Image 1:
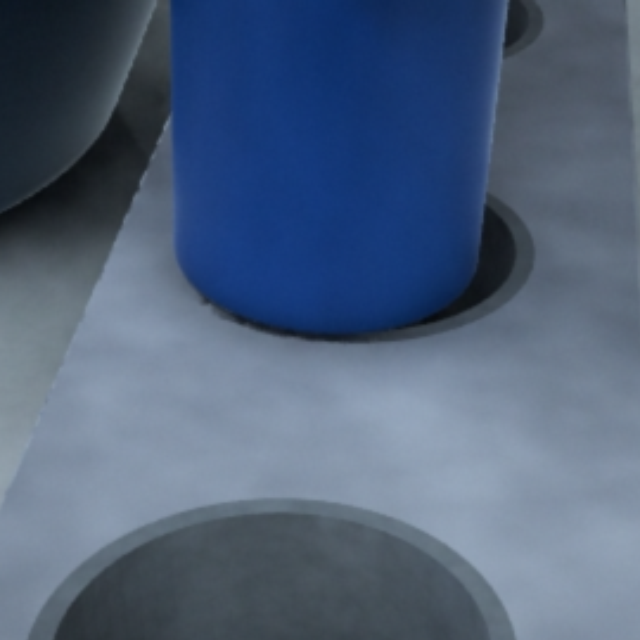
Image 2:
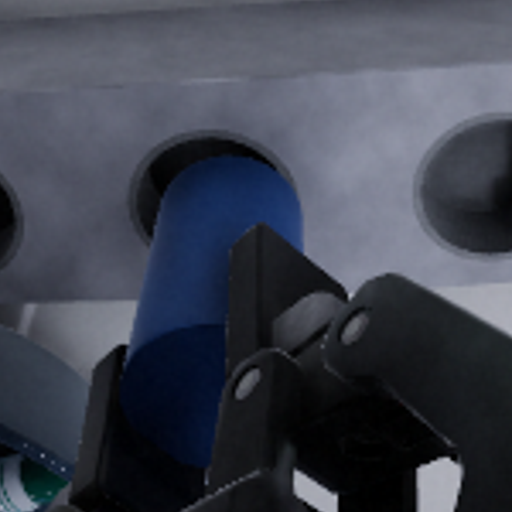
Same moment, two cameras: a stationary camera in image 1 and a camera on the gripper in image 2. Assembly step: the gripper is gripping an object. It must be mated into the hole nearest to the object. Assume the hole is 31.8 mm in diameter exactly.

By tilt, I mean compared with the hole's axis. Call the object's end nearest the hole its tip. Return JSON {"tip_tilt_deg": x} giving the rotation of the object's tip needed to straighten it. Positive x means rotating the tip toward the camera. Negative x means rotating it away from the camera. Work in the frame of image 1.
{"tip_tilt_deg": 2}
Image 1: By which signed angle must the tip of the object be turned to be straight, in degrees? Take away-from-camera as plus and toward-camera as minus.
-2°
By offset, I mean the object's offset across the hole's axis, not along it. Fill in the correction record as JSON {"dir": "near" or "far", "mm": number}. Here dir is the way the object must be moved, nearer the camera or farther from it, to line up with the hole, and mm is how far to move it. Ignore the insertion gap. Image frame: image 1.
{"dir": "far", "mm": 3.2}
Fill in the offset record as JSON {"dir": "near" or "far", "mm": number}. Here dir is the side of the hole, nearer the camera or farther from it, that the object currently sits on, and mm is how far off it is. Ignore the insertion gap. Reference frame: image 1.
{"dir": "near", "mm": 3.2}
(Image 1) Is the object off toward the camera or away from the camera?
toward the camera
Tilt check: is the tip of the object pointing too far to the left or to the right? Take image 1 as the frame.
left
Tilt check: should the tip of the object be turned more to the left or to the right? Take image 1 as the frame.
right
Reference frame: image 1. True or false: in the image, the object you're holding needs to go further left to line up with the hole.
False
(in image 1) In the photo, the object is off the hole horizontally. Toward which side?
The left side
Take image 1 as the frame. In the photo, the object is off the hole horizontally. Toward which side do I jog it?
The right side
